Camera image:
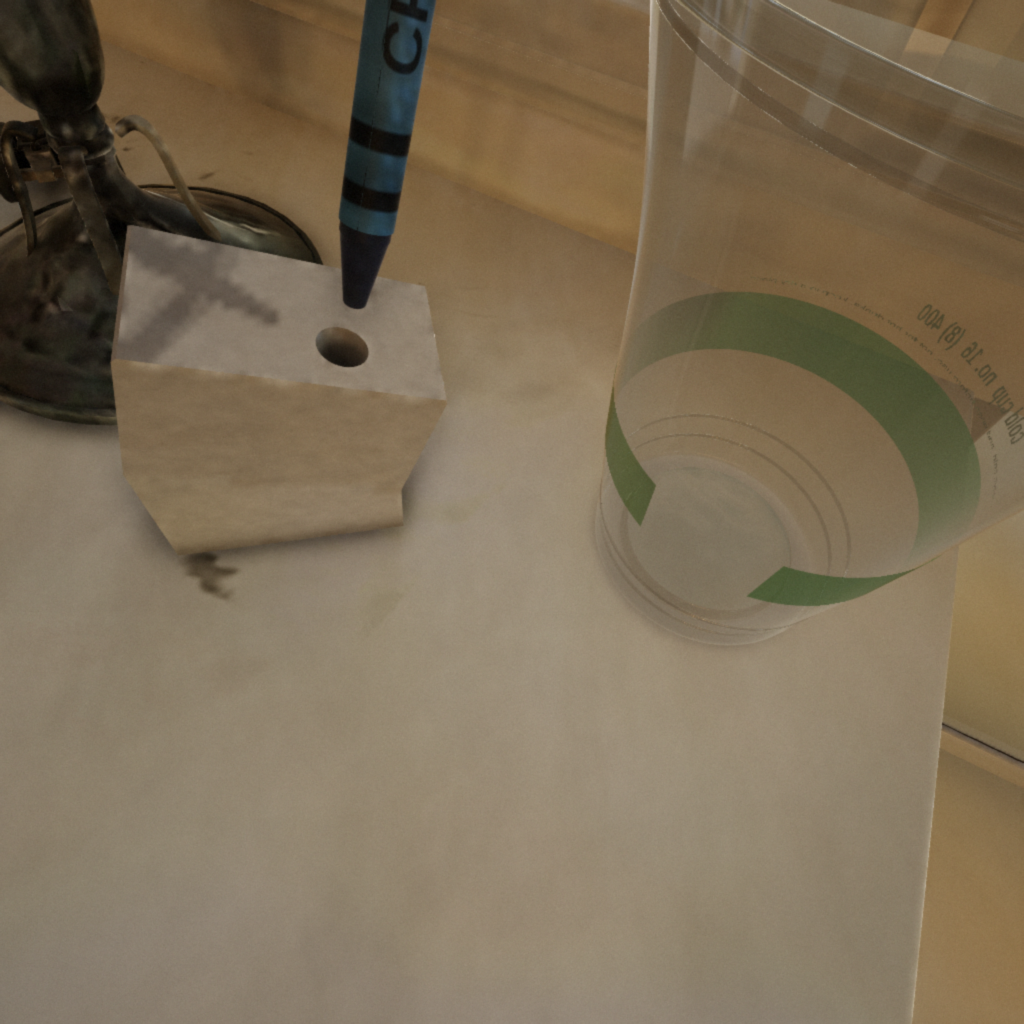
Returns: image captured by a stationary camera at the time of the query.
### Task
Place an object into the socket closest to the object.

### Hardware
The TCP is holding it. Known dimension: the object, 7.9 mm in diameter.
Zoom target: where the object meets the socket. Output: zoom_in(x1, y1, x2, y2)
zoom_in(190, 130, 520, 460)
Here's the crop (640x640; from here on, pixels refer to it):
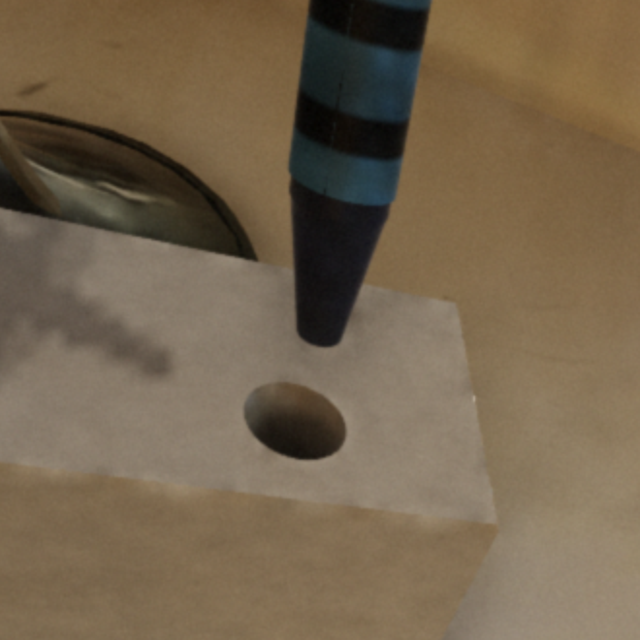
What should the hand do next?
Swing the object's rear end 7° right and 16° closer to the camera, pivoting on its leading end. Then push it straight in.
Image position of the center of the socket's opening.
[295, 420]
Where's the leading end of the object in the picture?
[318, 339]
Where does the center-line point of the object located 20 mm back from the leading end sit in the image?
[359, 73]
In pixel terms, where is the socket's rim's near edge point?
[285, 456]
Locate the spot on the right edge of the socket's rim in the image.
[345, 438]
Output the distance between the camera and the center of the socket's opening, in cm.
11.3 cm
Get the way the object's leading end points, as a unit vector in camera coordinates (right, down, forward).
[-0.30, 0.73, 0.61]
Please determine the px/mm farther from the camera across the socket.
8.2
